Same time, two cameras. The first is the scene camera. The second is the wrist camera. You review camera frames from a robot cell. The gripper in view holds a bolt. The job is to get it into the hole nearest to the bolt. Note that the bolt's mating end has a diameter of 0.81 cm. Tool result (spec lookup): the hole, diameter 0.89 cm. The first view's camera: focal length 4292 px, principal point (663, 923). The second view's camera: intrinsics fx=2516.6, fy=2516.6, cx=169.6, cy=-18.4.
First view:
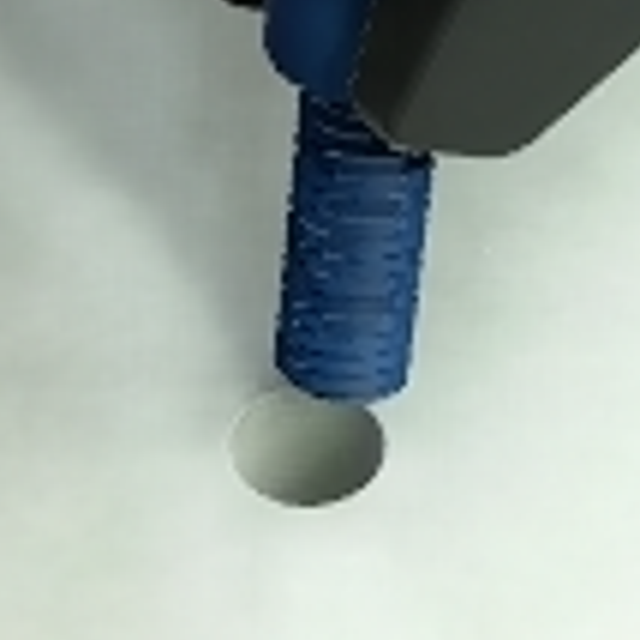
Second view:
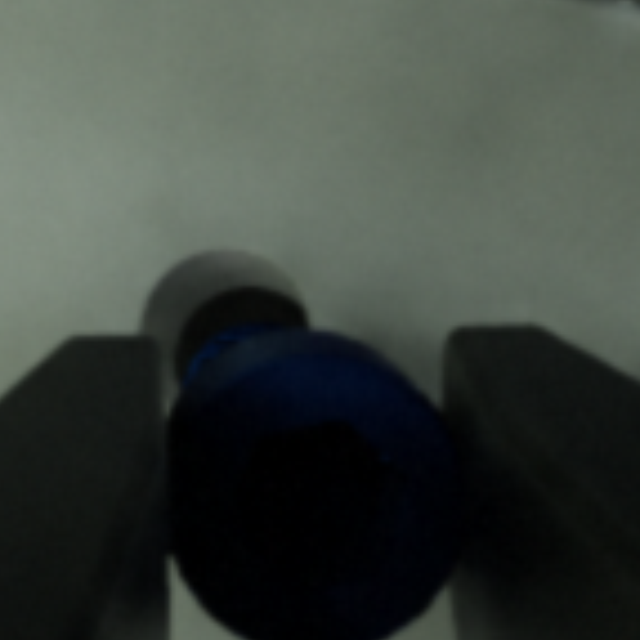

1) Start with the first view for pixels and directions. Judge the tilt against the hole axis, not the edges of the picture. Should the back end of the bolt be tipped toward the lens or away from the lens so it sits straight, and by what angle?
Toward the lens, 16°
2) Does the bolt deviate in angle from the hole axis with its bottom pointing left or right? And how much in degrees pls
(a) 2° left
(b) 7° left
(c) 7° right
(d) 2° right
b
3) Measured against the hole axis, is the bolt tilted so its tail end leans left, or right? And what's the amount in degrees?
7° right
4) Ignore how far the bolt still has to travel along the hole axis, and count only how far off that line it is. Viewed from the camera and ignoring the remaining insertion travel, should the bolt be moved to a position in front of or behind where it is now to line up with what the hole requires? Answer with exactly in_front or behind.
in_front
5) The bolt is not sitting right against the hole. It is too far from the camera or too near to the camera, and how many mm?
Too far from the camera, by 4 mm.
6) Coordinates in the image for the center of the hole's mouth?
(307, 444)
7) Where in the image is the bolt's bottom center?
(340, 369)
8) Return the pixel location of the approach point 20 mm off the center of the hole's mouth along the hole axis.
(299, 206)
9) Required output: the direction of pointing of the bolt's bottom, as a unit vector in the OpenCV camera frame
[-0.14, 0.77, 0.62]
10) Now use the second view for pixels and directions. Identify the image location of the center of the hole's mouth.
(225, 333)
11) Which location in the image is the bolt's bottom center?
(257, 398)
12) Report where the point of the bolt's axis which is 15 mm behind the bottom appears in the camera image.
(286, 449)
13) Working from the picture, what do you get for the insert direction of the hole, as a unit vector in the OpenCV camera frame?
[0.13, 0.25, 0.96]
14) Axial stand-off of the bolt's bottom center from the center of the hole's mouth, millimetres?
2 mm
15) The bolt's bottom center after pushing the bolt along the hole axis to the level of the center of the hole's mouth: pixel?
(261, 402)
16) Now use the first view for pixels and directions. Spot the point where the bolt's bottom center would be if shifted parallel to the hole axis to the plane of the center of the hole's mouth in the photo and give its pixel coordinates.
(341, 397)
